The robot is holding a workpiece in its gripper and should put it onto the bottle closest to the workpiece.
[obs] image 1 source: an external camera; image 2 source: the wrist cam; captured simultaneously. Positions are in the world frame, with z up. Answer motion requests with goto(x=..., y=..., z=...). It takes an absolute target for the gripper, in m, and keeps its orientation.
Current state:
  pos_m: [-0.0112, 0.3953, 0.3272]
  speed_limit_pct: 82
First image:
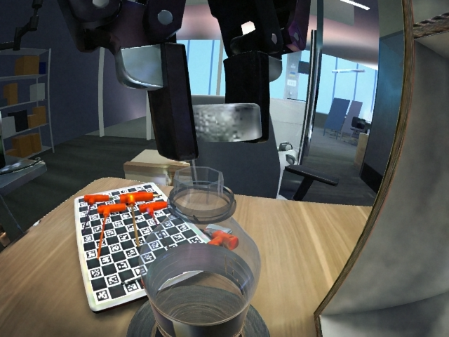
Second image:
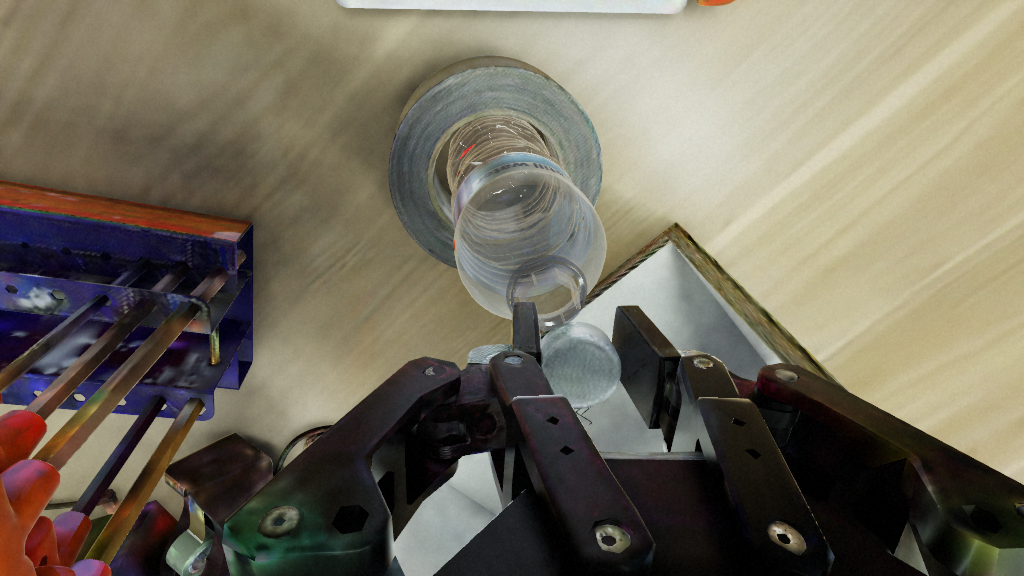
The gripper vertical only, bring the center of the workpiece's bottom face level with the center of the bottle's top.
goto(x=-0.0112, y=0.3953, z=0.3091)
